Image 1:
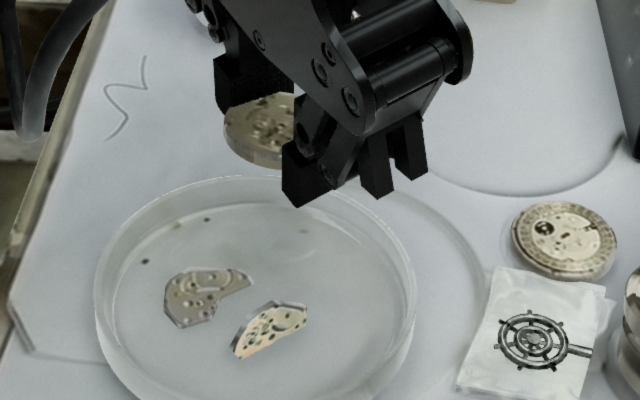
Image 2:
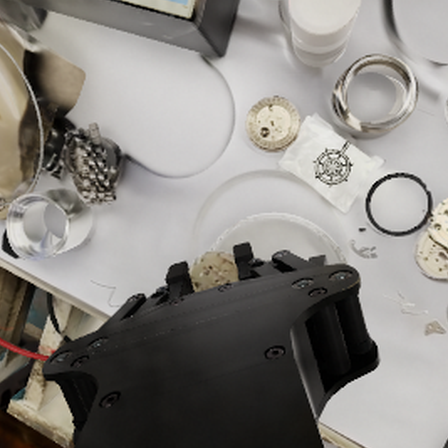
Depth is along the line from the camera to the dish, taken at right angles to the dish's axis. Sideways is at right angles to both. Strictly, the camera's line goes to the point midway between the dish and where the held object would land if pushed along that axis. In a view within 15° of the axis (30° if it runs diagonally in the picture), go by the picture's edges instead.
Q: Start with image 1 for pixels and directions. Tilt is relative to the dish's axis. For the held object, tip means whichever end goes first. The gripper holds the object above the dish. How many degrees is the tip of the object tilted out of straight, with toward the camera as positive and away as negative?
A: +3°
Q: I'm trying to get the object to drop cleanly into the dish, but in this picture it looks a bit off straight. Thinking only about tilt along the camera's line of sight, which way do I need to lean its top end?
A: Toward the camera
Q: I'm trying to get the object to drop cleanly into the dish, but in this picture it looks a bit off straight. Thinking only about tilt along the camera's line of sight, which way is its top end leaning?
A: Away from the camera
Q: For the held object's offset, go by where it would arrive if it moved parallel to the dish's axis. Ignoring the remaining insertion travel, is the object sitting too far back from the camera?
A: Yes.
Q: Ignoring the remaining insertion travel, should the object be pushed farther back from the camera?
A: No.
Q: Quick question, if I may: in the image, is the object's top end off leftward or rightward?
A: It is off 5° rightward.
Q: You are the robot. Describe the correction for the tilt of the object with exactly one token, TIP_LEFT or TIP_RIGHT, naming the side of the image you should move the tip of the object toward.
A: TIP_RIGHT
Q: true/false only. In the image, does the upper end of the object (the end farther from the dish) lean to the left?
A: false
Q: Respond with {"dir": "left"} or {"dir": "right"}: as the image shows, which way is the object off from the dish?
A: {"dir": "right"}
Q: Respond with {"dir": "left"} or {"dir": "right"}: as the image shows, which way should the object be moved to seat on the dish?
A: {"dir": "left"}
